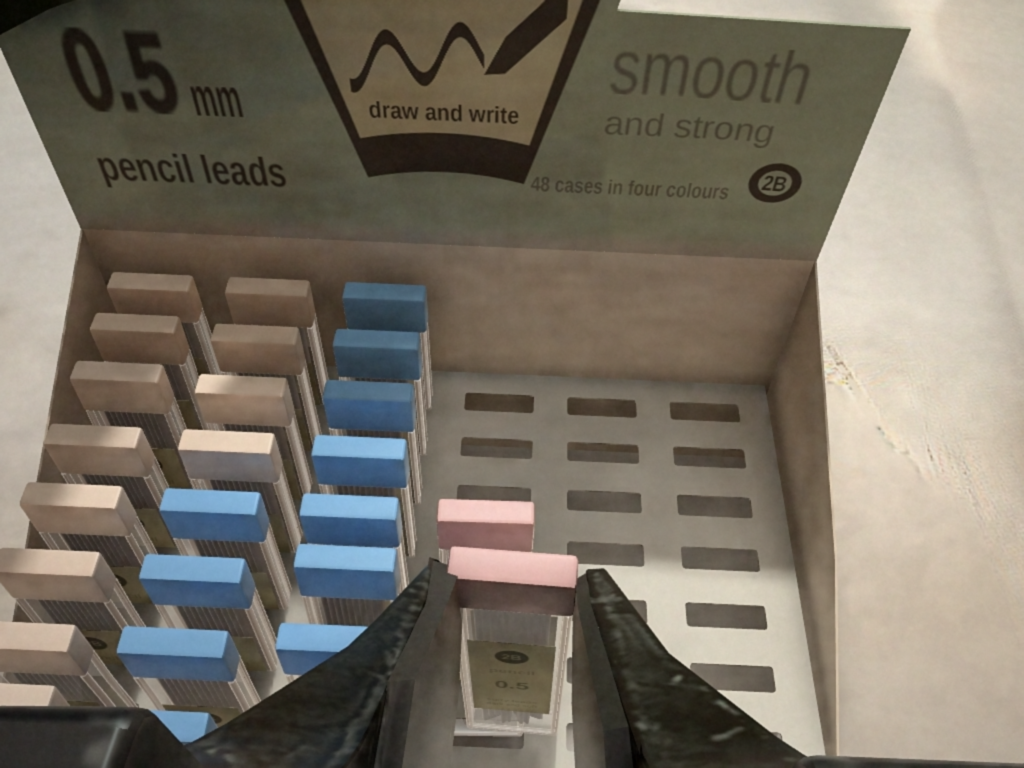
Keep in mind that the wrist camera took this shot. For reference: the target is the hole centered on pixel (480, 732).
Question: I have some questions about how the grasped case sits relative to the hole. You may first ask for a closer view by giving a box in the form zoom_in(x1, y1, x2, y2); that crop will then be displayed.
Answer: zoom_in(390, 458, 700, 768)
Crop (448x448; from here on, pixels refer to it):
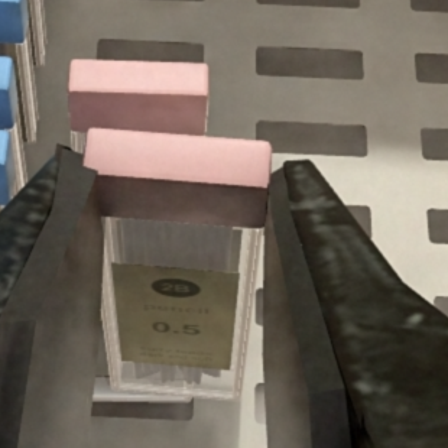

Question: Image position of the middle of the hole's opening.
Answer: (130, 397)

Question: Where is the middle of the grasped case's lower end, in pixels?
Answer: (177, 377)

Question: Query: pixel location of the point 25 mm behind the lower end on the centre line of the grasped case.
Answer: (177, 319)

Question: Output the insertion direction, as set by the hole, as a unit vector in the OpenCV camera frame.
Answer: [-0.03, 0.63, 0.78]

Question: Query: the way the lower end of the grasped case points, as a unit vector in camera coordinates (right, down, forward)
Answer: [0.00, 0.57, 0.82]

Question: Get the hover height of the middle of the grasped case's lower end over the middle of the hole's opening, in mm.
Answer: 3.0

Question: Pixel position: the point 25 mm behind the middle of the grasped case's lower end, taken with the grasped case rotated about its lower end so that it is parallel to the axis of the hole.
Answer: (182, 304)

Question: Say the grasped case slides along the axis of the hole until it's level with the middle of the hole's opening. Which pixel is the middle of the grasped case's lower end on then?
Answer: (176, 385)

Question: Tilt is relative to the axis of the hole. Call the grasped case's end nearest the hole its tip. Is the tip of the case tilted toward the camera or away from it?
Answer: away

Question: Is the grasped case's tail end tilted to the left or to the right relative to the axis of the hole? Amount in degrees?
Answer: 1° left

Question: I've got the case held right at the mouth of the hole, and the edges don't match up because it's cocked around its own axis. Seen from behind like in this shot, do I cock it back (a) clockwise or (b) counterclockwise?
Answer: b

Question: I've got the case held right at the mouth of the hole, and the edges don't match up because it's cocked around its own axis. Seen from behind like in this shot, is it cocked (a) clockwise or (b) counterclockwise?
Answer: a

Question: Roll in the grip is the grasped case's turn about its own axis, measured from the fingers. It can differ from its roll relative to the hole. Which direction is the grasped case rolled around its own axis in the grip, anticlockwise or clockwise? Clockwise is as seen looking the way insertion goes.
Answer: clockwise

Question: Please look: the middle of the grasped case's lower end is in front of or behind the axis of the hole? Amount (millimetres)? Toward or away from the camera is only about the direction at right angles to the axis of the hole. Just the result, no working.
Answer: 1.9 mm behind
